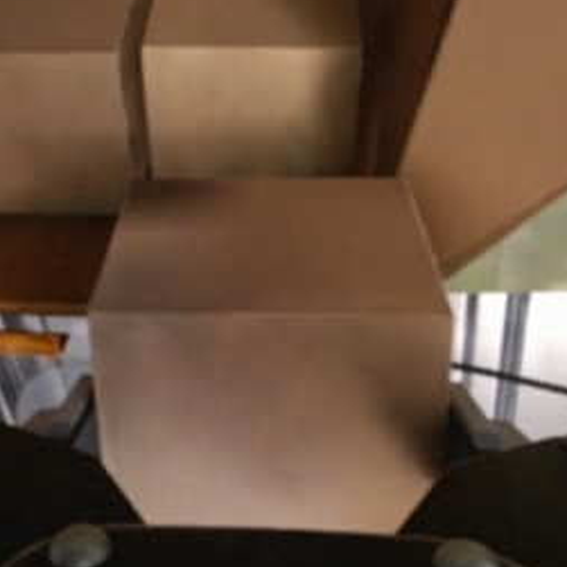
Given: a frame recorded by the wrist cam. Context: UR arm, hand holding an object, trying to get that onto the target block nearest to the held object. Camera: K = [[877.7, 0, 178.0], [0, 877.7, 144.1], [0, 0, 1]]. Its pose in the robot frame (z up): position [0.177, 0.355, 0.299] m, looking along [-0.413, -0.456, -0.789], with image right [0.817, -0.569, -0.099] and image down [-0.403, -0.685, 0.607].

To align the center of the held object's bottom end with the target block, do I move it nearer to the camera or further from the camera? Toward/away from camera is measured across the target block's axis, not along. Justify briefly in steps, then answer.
Leading end at x=267, y=289, target block at x=249, y=136
Gap along the axis ≈ 47.0 mm
Pushed straight on, it lands at x=270, y=163
Its miss has a component of 26.4 px further from the camera
Scale that way ≈ 2.89 px/mm
Offset = 26.4 / 2.89 = 9.1 mm
Answer: nearer
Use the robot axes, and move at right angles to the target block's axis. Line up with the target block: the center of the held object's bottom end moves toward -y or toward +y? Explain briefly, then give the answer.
Move to the right ≈ -6.1 mm, along [0.83, -0.55, 0.00]
Move further from the camera ≈ -9.1 mm, along [-0.55, -0.83, 0.00]
y: -6.1 × -0.55 + -9.1 × -0.83 = 10.9 mm
Answer: +y
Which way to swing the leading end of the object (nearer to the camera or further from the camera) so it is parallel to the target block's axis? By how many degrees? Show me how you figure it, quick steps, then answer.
Leading end at x=267, y=289
50 mm back along its center line: x=268, y=435
If it were straight, that would be at x=262, y=484
The difference has a component of 41.1 px nearer to the camera
At about 3.11 px/mm, that's 41.1 / 3.11 = 13.2 mm
Its tail end leans asin(13.2 / 50) = 15° that way, so its leading end points further from the camera
Answer: nearer, 15 deg
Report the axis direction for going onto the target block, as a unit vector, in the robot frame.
[0.00, 0.00, -1.00]
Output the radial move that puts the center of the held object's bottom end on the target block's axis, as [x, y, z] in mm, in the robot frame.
[0.0, 11.0, 0.0]
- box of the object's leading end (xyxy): [131, 176, 405, 393]
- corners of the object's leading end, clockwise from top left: x=131, y=177, x=405, y=176, x=393, y=393, x=146, y=388
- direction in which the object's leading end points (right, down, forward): [0.09, -0.38, 0.92]
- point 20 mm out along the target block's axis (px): x=246, y=184
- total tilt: 15 deg
